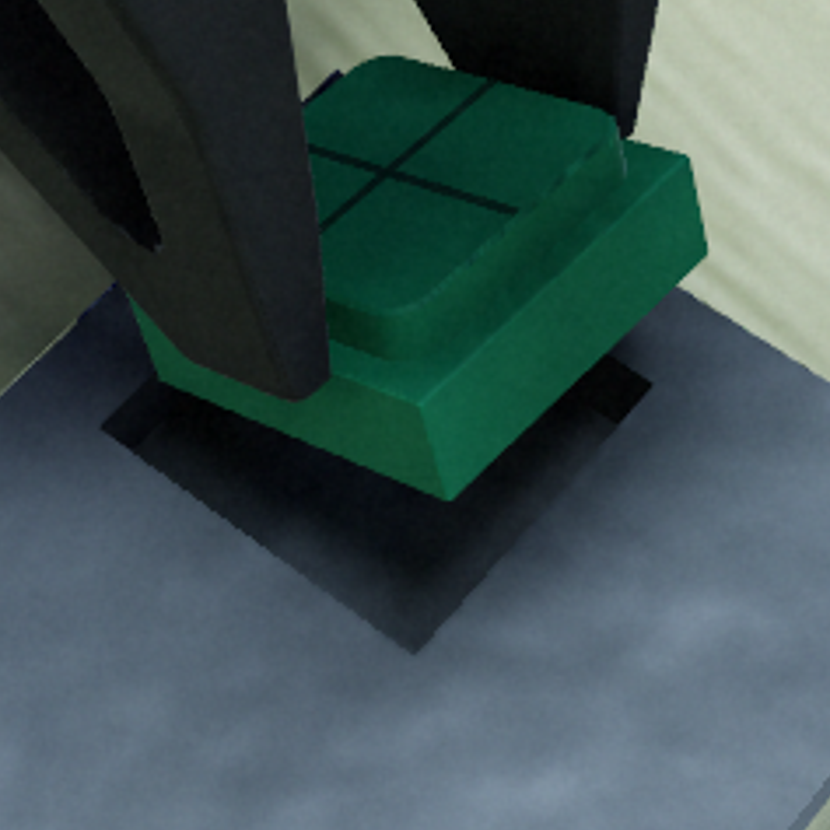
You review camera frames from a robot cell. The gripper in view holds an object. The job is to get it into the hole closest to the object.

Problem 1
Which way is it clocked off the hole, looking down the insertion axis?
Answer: Clockwise
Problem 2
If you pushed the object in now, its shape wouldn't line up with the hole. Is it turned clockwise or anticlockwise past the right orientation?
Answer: It's turned clockwise past it.
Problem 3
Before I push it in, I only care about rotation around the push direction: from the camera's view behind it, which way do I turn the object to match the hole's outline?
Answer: Counterclockwise
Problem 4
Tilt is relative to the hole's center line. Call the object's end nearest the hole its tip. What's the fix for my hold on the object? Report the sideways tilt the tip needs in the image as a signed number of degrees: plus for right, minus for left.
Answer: -19°
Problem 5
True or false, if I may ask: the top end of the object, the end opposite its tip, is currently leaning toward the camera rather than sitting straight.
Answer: False
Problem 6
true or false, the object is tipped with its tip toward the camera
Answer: true
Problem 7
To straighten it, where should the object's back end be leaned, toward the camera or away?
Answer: It should be leaned toward the camera.
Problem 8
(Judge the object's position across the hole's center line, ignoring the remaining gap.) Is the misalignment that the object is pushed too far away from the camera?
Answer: Yes
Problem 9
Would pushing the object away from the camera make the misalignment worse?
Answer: Yes
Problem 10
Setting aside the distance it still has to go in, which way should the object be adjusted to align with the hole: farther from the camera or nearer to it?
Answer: Nearer
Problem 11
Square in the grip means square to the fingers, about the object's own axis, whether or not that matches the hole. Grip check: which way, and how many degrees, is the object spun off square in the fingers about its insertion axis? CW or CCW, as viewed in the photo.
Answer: CCW 4°
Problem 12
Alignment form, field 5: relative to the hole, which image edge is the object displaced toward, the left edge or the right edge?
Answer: Right edge
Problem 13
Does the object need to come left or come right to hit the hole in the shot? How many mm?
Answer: Left, 3.3 mm
